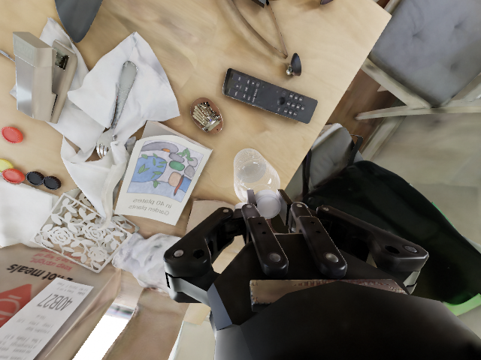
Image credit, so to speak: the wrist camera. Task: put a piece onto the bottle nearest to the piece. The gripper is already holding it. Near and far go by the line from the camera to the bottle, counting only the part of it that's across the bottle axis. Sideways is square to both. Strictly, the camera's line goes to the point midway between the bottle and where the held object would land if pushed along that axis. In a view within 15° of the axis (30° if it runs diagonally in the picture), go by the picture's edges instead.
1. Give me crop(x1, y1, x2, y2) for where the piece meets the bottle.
crop(210, 140, 310, 240)
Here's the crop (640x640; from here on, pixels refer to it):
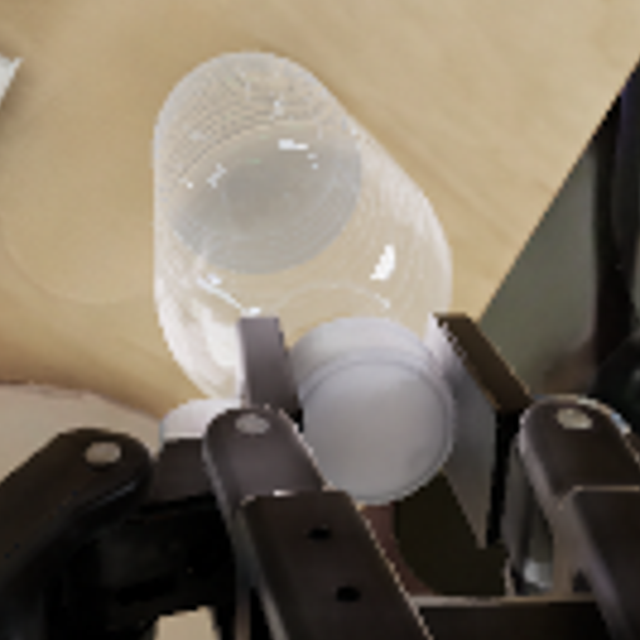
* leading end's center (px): (356, 396)
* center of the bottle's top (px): (329, 356)
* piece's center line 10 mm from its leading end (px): (367, 425)
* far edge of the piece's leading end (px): (385, 467)
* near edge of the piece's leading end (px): (325, 322)
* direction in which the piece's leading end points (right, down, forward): [-0.02, -0.31, 0.95]
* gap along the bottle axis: 14.2 mm
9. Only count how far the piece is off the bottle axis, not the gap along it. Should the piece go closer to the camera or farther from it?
Closer
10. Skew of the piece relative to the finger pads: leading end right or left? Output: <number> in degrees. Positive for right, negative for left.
0.2
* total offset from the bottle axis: 2.2 mm
